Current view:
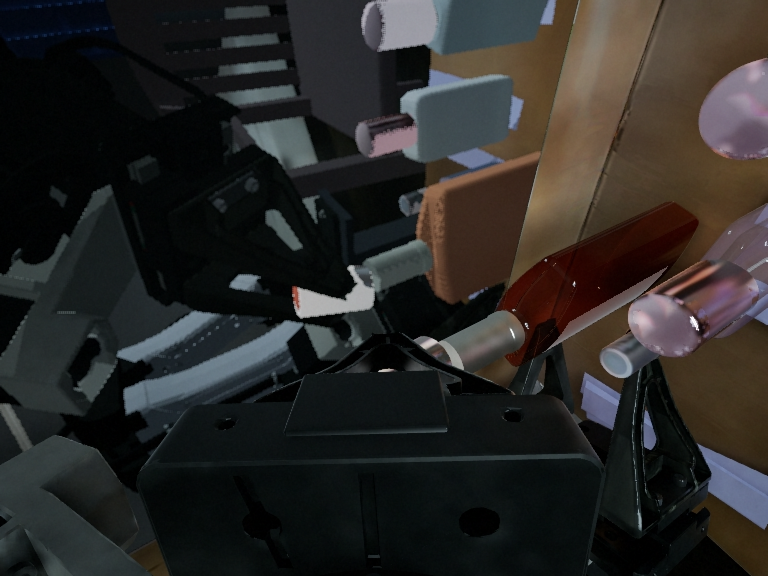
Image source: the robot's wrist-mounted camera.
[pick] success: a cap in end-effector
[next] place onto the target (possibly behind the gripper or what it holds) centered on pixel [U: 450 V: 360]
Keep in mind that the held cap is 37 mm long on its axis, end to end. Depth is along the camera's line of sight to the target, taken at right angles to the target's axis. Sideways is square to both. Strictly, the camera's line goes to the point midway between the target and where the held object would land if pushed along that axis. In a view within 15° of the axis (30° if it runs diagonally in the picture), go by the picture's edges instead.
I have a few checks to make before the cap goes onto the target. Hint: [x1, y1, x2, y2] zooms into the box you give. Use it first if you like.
[390, 310, 490, 410]
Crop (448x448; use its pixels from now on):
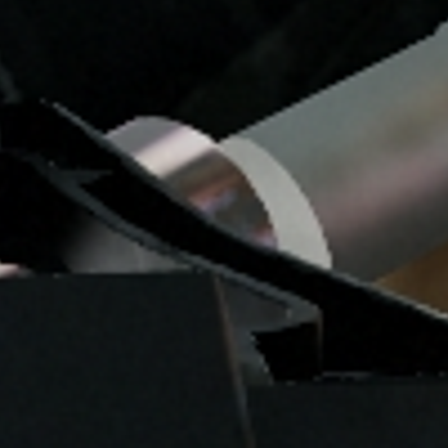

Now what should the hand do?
Tilt the cap's rear end 4° up in the image and 14° farther from the camera, pivoting on its leading end. Move the cap 3.4 mm down in the image and 4.0 mm closer to the camera. Then push it straight on.

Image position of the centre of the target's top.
(269,226)

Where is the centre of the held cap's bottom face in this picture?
(188,228)

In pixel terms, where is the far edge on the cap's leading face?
(126,263)

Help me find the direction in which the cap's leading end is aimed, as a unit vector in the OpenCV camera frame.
[0.73, -0.31, 0.60]

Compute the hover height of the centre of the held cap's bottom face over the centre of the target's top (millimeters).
5.6

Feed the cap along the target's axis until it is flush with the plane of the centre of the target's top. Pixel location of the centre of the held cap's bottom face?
(235,203)
